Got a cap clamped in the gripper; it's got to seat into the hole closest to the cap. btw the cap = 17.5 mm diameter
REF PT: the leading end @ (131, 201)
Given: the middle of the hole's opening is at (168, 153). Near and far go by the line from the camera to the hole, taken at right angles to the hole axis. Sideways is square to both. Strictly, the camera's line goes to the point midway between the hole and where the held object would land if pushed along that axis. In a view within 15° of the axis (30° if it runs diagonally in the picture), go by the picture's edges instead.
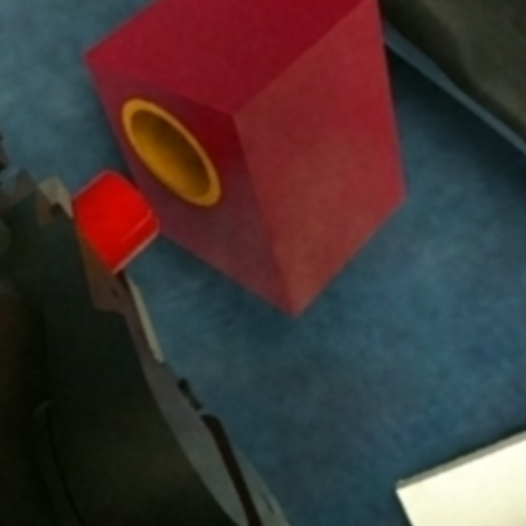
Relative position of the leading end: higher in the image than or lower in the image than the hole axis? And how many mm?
2.4 mm lower
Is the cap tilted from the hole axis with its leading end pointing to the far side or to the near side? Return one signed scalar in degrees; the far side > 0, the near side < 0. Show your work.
Leading end at (131, 201)
10 mm back along its center line: (97, 231)
If it were straight, that would be at (97, 231)
The difference has a component of 0.3 px to the far side
At about 1.26 px/mm, that's 0.3 / 1.26 = 0.2 mm
Its tail end leans asin(0.2 / 10) = 1° that way, so its leading end points to the near side
Final answer: -1
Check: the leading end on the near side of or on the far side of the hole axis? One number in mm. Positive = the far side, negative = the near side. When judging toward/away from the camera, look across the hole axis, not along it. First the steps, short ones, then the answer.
Leading end at (131, 201), hole at (168, 153)
Gap along the axis ≈ 9.7 mm
Pushed straight in, it lands at (162, 174)
Its miss has a component of 19.0 px to the far side
Scale that way ≈ 1.82 px/mm
Offset = 19.0 / 1.82 = 10.4 mm
Final answer: 10.4
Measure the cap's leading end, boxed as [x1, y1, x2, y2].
[103, 169, 160, 233]
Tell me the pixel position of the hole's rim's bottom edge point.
(205, 194)
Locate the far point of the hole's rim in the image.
(153, 167)
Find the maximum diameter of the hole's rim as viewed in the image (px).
110
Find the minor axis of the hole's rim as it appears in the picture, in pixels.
44
